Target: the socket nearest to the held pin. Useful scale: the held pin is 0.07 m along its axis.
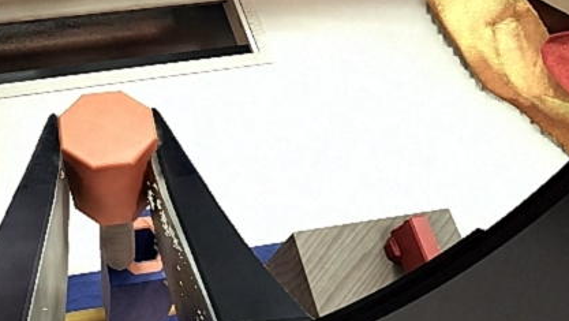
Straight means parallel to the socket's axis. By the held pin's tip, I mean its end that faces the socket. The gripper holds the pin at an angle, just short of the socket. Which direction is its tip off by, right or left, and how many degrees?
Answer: Right, 4 degrees
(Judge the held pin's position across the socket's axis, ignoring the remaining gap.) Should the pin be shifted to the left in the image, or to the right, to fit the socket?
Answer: It should be shifted to the right.
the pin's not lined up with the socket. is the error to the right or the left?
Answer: to the left
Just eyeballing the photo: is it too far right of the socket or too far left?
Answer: It's too far left.
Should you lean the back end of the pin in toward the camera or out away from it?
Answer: toward
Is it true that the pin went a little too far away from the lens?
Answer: No
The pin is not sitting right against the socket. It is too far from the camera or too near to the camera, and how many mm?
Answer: Too near to the camera, by 7.0 mm.
